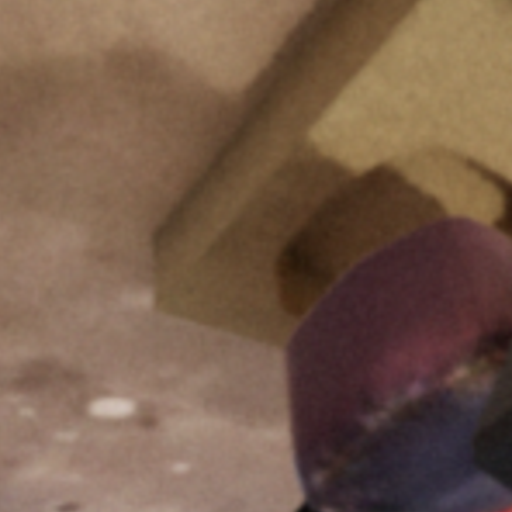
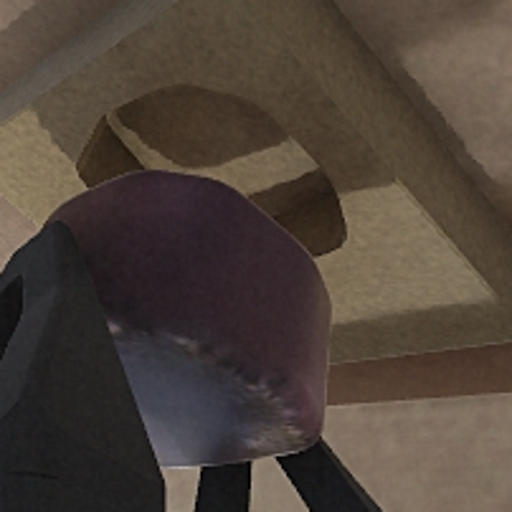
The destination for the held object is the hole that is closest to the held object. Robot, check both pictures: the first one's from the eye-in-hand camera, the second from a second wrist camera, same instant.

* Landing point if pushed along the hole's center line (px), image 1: (423,263)
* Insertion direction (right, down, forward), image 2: [0.34, -0.75, 0.56]

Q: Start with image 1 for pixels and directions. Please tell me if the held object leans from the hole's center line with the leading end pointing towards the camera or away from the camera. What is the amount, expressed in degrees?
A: 7° away

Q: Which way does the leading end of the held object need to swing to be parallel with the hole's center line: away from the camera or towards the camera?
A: Towards
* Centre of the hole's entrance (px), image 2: (203,199)
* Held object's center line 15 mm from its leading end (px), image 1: (461,382)
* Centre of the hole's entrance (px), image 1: (425,263)
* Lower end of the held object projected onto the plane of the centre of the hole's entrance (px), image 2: (205,198)
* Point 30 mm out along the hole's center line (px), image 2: (166,296)
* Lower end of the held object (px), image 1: (445,333)
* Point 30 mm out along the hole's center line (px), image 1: (455,359)
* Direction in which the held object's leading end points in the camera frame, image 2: [0.22, -0.77, 0.60]
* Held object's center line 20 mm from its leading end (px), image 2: (160,344)
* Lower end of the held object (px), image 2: (177,269)
